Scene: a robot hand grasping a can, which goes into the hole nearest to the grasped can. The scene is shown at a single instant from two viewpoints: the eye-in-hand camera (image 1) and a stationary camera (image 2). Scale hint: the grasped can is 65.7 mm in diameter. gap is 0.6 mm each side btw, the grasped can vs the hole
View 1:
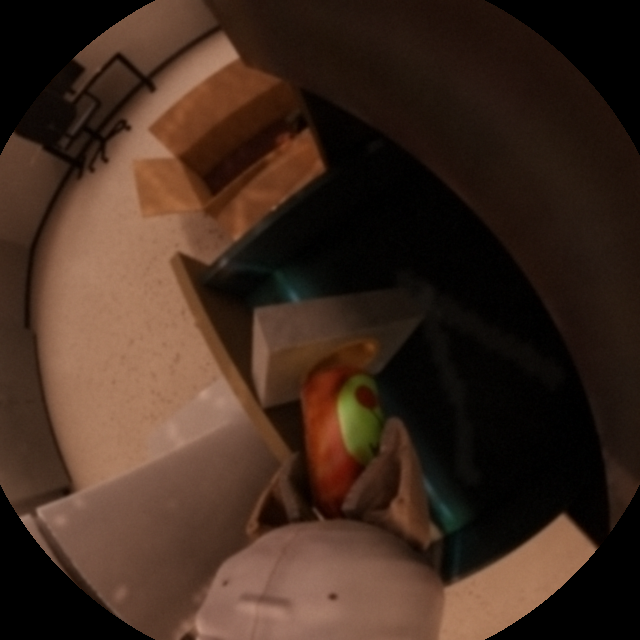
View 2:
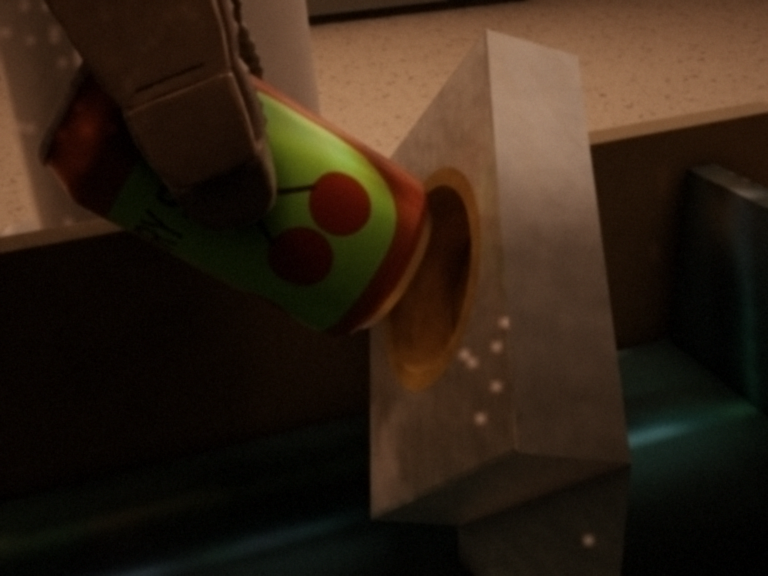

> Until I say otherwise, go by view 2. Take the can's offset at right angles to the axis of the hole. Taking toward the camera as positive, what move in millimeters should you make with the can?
11.2 mm

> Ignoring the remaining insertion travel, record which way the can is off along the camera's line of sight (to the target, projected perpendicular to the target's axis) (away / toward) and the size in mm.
Away, 11.2 mm

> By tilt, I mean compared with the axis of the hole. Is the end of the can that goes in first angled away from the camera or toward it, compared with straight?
toward

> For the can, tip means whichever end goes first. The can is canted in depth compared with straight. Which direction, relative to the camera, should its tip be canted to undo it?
Away from the camera

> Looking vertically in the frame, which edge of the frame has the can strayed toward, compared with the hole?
The top edge

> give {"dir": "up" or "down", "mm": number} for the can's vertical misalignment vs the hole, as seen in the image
{"dir": "up", "mm": 1.2}
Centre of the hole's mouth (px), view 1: (341, 365)
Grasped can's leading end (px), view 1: (336, 380)
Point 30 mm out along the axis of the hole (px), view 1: (356, 394)
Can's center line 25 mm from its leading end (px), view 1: (341, 404)
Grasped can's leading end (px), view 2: (393, 269)
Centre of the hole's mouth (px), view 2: (426, 278)
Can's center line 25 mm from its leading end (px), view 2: (335, 235)
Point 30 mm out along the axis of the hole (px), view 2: (347, 264)
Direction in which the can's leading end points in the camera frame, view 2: [0.83, 0.47, 0.29]
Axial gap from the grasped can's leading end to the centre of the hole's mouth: 0.0085 m
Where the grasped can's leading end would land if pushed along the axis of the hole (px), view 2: (415, 273)
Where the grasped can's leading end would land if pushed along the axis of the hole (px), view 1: (332, 372)
